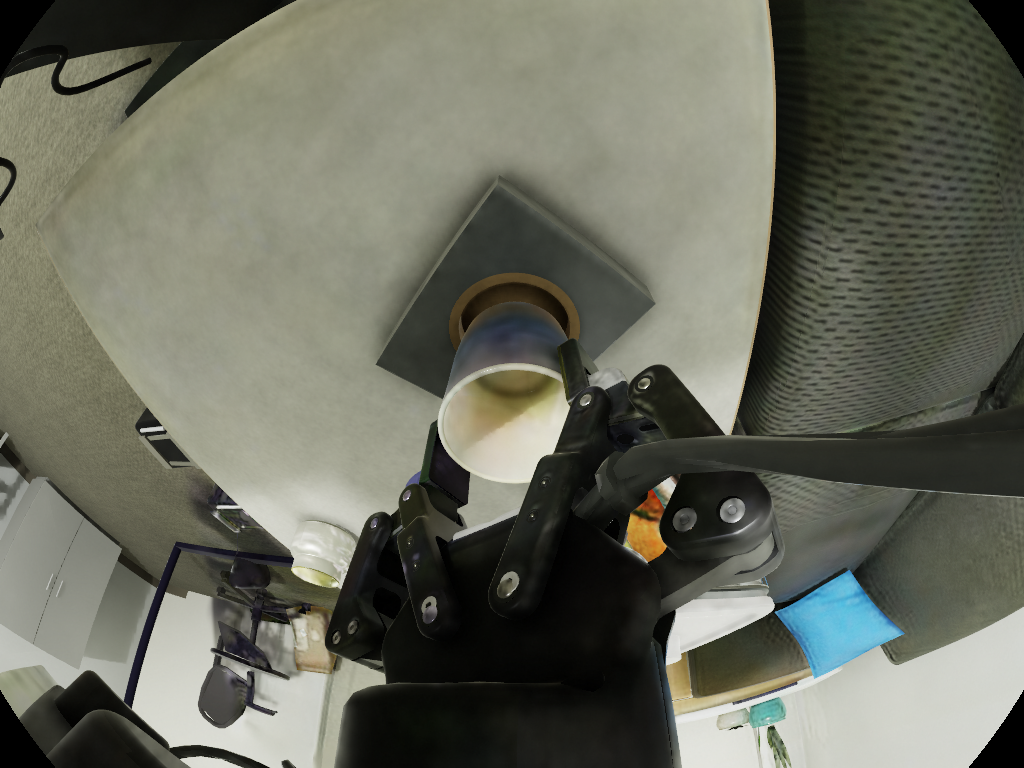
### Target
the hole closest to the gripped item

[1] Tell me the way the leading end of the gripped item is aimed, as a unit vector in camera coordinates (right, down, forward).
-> [0.00, -0.57, 0.82]
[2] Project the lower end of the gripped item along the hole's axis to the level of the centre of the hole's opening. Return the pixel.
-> [515, 332]
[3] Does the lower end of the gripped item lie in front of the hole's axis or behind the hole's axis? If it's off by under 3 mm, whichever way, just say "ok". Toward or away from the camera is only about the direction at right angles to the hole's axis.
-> ok
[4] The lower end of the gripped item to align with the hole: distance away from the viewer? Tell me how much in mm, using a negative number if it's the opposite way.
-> 0
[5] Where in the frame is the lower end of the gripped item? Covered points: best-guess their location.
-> [514, 347]
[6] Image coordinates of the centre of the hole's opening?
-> [514, 331]
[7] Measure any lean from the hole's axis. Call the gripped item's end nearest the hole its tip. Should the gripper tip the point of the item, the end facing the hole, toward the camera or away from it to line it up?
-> Toward the camera
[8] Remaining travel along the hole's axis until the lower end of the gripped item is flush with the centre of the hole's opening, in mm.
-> 14 mm
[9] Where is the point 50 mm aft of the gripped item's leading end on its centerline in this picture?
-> [515, 406]
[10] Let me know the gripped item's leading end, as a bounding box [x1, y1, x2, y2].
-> [463, 300, 565, 389]
